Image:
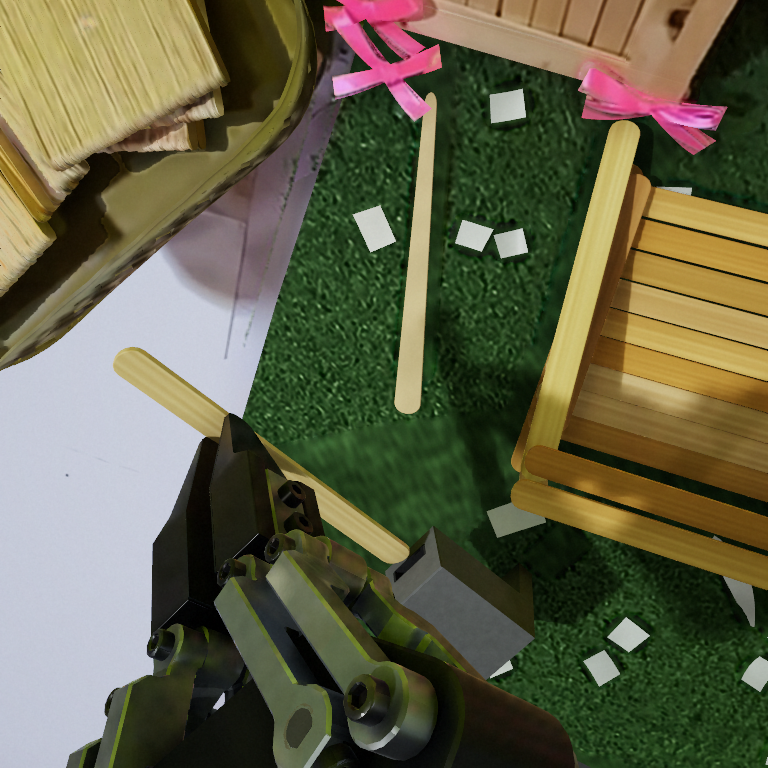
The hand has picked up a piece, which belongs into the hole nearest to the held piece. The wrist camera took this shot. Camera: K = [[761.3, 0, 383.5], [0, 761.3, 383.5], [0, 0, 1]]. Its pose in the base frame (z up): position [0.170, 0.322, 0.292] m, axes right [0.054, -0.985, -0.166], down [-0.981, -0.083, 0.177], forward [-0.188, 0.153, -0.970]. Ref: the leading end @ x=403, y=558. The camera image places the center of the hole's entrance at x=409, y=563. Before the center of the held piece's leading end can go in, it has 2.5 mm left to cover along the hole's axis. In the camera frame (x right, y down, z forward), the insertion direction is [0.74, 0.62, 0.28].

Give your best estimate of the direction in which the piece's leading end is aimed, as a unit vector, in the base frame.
[-0.62, -0.59, -0.52]

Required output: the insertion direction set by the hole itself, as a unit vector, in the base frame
[-0.62, -0.73, -0.28]

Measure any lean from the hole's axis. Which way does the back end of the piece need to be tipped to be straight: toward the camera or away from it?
The back end needs to be tipped away from the camera.

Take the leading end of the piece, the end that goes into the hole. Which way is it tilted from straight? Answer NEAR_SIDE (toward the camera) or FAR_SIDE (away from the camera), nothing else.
FAR_SIDE

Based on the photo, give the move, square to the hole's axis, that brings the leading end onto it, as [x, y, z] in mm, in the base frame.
[0.1, -0.2, 0.3]

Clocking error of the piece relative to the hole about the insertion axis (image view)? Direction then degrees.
CW 12 deg

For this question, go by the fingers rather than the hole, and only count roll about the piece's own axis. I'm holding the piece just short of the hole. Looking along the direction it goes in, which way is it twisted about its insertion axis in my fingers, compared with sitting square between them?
Clockwise

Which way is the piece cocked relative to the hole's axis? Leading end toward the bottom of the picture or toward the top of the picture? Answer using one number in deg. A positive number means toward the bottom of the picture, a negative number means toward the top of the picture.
-1

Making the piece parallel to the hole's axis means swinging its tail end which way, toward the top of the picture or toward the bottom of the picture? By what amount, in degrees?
Up, 1 degree

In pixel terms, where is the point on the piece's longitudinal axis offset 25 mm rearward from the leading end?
x=351, y=521

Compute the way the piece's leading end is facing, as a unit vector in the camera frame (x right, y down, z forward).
[0.63, 0.57, 0.53]

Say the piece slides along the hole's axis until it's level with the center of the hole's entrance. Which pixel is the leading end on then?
x=408, y=563

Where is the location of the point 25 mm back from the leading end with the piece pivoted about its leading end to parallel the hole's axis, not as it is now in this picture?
x=343, y=513
